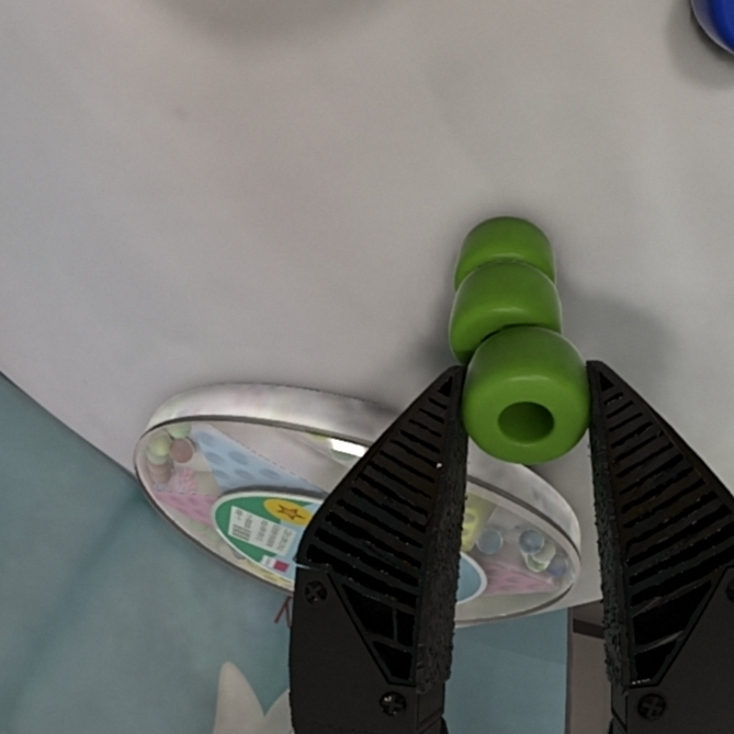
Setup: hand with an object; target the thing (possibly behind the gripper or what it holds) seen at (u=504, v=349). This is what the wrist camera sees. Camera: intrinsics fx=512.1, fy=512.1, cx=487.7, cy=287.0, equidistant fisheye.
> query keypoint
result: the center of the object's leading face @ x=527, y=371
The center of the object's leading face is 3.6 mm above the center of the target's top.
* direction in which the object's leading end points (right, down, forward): [0.08, -0.44, 0.89]

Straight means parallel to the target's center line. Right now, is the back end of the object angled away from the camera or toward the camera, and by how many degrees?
Toward the camera, 12 degrees

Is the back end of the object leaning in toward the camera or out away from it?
toward
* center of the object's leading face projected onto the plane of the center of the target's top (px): x=527, y=360
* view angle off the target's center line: 45°
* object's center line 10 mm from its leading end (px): x=526, y=397
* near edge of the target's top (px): x=505, y=307
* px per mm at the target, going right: 4.2

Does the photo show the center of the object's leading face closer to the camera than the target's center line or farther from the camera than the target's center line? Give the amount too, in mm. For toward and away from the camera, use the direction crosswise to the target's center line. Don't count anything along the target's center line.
3.2 mm farther

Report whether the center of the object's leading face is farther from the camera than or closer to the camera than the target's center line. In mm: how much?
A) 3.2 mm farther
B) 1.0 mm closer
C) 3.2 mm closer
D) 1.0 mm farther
A
